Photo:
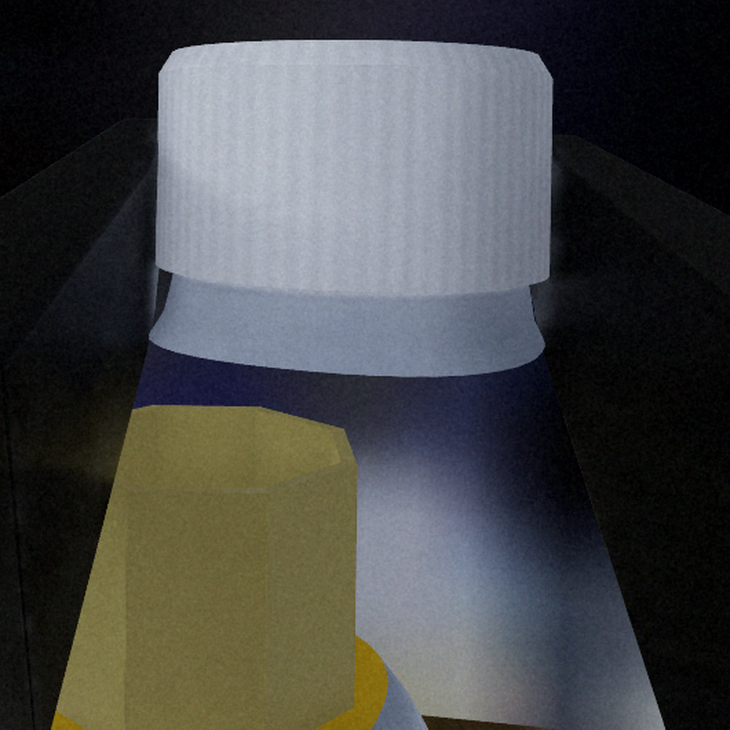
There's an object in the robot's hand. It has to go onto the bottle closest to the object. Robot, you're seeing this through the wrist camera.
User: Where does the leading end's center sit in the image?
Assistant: (346, 333)
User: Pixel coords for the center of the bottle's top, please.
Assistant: (203, 443)
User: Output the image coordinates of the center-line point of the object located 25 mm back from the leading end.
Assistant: (351, 71)
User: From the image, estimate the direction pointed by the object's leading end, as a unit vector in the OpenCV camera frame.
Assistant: [-0.02, 1.00, 0.00]
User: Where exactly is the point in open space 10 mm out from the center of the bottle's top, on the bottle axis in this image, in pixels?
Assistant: (205, 341)
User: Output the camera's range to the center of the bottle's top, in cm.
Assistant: 11.2 cm
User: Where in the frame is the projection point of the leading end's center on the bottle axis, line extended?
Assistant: (205, 325)
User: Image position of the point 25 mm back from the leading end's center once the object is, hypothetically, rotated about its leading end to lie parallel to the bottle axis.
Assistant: (350, 71)
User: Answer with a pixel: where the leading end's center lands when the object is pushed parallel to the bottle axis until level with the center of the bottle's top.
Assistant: (345, 455)
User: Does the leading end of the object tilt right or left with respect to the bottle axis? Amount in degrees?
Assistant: 0 degrees
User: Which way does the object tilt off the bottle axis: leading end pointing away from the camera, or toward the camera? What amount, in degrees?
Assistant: toward, 1 degree
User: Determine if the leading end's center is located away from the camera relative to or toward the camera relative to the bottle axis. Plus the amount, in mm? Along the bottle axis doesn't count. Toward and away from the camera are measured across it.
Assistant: toward, 2.9 mm
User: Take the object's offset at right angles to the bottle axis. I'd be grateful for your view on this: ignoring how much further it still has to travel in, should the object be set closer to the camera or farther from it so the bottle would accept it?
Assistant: farther
